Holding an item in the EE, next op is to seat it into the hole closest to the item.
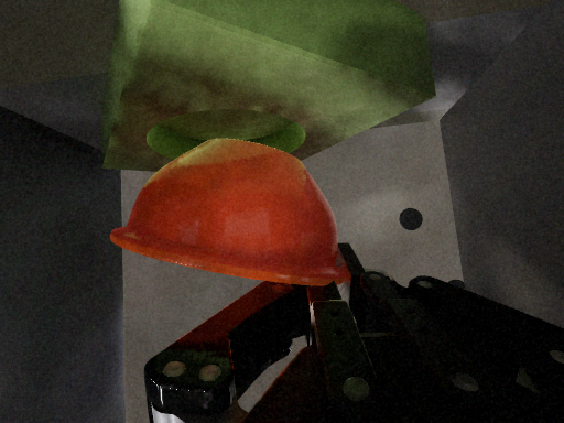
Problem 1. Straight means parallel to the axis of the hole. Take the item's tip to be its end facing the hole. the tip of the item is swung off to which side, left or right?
right
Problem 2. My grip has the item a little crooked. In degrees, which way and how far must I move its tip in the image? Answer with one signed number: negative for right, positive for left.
15°
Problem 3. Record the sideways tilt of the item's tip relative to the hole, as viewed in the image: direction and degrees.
Right, 15°
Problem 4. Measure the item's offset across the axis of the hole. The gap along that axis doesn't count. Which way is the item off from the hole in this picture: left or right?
right
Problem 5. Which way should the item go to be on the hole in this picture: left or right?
left
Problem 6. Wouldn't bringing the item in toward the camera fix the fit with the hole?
No
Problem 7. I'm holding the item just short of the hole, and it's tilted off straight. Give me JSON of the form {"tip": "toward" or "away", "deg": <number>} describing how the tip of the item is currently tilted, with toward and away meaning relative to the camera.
{"tip": "toward", "deg": 5}
